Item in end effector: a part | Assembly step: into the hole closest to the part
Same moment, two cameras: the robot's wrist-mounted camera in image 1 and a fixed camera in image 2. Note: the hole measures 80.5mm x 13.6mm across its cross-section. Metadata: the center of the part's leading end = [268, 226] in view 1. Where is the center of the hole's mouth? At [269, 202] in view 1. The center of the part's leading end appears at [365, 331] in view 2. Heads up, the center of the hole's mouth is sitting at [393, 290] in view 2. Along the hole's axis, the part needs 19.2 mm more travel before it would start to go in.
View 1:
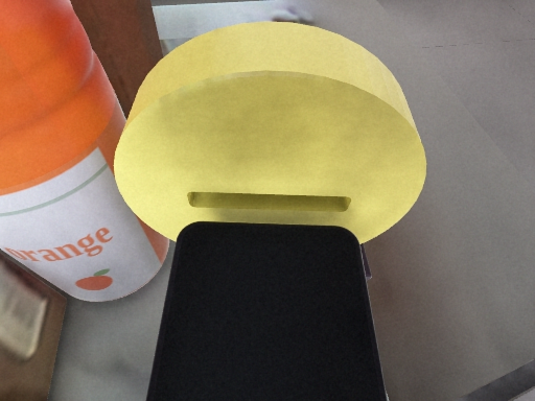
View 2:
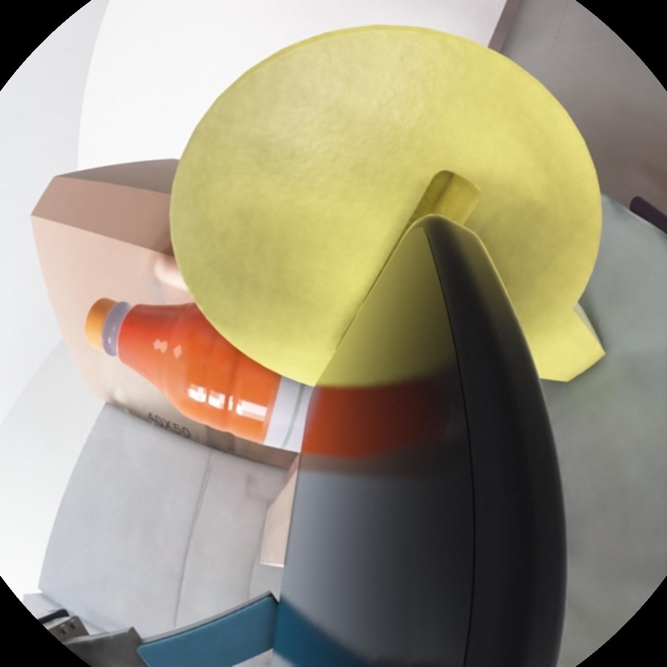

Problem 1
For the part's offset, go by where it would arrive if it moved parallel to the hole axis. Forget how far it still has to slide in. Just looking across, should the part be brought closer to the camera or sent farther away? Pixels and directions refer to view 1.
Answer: farther away
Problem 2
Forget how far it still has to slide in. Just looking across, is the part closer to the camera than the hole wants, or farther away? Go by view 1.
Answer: closer
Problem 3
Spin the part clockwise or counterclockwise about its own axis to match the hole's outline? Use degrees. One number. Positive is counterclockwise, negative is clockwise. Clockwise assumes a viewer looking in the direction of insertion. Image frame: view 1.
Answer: +1
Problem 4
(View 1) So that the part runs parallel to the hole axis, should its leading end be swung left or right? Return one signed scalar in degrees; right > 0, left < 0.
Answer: 0
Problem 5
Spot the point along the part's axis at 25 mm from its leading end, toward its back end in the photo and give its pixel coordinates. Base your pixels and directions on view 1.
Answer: [268, 281]
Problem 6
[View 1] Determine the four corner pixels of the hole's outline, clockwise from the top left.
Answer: [185, 191], [353, 196], [346, 212], [190, 207]
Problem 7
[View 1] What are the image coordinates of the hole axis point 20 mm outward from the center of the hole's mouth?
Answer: [269, 237]
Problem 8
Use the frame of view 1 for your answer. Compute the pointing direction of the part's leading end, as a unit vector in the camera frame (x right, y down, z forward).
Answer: [0.01, -0.82, 0.57]
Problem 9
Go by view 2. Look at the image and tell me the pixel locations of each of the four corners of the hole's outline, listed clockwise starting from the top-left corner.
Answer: [439, 165], [485, 190], [363, 361], [332, 353]
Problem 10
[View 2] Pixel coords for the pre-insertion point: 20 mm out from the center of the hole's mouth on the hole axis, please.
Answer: [396, 341]
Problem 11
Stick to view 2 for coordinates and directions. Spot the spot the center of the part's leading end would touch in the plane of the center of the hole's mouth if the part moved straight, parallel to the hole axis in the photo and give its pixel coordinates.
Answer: [366, 282]
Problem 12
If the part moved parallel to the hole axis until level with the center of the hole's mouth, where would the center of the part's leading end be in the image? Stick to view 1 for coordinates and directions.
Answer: [269, 191]
